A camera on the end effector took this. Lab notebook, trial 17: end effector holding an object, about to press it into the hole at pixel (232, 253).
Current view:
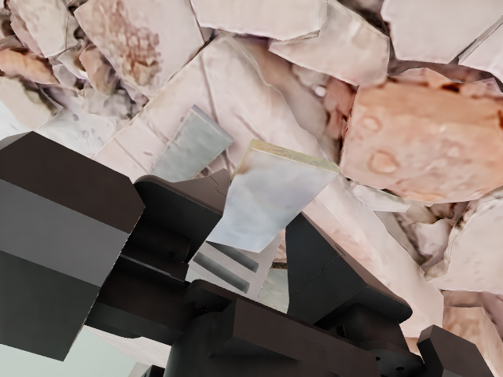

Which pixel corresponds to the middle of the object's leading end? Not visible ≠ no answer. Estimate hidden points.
(230, 242)
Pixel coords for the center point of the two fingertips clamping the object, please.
(262, 195)
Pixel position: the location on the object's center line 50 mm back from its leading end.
(255, 208)
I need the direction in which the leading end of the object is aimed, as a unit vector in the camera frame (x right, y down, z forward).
[-0.35, 0.54, 0.77]
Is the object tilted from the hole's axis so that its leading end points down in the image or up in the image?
Up
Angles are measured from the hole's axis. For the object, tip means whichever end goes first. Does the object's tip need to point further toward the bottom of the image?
Yes
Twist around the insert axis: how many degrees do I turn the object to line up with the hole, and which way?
20.0°, clockwise
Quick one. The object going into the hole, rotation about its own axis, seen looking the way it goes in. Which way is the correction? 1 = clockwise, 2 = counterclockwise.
1
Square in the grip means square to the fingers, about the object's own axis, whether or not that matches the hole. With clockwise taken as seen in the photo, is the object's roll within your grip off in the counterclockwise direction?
Yes
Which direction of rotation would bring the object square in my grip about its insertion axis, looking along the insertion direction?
Clockwise
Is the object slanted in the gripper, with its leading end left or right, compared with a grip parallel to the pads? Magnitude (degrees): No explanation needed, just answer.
Right, 8.5°
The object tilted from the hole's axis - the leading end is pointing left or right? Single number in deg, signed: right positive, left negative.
1.2
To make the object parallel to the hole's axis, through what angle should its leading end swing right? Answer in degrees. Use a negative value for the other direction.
-1.2
